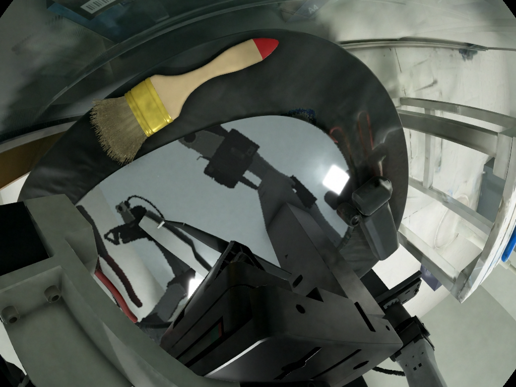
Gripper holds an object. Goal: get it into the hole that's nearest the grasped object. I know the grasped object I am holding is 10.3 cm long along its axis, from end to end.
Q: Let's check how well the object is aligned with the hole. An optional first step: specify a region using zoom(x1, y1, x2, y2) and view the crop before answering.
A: zoom(220, 210, 320, 310)
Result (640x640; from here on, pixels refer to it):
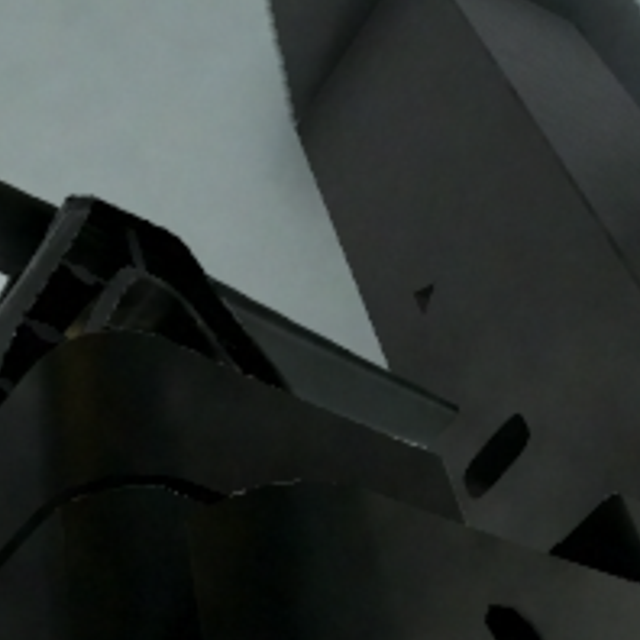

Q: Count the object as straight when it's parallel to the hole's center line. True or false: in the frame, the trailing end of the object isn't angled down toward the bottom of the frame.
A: True

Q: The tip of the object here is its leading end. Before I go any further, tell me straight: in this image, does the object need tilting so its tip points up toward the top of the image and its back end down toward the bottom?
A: Yes

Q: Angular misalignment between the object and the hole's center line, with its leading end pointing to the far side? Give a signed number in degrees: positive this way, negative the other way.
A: 1

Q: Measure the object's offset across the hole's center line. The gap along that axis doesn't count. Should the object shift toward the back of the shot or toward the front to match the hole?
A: Toward the back

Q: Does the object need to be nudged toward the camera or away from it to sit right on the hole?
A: Away from it

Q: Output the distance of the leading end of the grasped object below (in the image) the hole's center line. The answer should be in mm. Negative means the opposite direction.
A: -1.9

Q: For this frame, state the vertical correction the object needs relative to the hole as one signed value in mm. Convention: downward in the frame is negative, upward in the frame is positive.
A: -1.9 mm

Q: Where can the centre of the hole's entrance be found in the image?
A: (496, 456)

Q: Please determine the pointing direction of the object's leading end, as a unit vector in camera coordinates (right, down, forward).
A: [0.80, 0.50, 0.33]

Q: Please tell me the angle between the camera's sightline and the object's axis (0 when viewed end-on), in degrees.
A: 53

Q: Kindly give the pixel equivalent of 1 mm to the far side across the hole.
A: 4.8

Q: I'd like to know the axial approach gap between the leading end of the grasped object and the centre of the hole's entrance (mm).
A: 12.6

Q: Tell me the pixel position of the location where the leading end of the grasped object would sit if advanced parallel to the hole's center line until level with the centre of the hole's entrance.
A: (517, 447)
